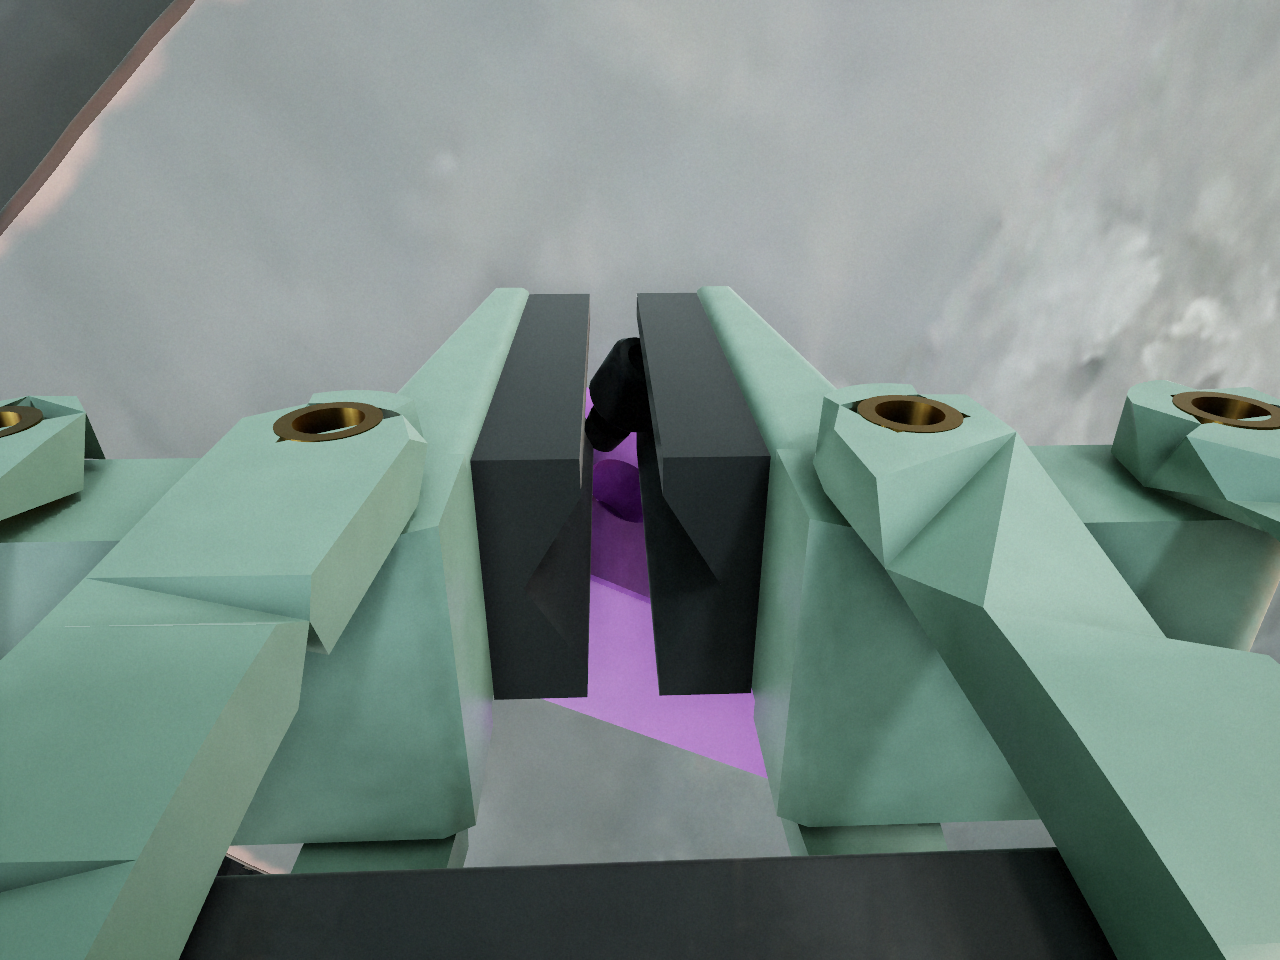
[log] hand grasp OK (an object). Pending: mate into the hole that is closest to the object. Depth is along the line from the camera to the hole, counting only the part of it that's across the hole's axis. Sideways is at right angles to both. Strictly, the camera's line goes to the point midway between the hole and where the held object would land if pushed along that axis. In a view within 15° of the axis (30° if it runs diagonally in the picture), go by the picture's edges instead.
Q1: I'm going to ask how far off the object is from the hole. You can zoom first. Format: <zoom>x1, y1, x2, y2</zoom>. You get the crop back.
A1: <zoom>490, 310, 770, 590</zoom>
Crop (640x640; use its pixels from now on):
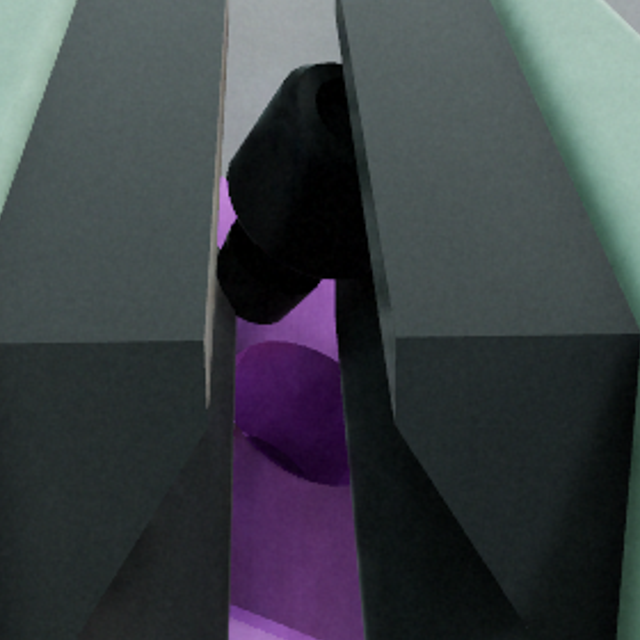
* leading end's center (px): (246,294)
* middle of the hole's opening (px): (308,411)
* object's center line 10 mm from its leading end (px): (330,177)
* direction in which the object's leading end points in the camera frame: [-0.49, 0.60, 0.63]
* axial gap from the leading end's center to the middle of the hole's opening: 3.4 mm
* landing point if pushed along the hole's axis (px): (221,332)
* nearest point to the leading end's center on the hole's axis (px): (335,375)

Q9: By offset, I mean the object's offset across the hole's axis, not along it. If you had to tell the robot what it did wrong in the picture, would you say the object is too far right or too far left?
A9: I'd say it's too far left.

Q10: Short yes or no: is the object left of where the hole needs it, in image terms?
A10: Yes

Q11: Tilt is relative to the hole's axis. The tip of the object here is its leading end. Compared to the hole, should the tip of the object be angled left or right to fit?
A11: Right.

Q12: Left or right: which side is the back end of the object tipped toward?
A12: Right

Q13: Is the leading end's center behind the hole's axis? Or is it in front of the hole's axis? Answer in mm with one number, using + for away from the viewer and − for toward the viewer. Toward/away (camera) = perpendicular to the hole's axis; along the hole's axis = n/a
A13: 1.5
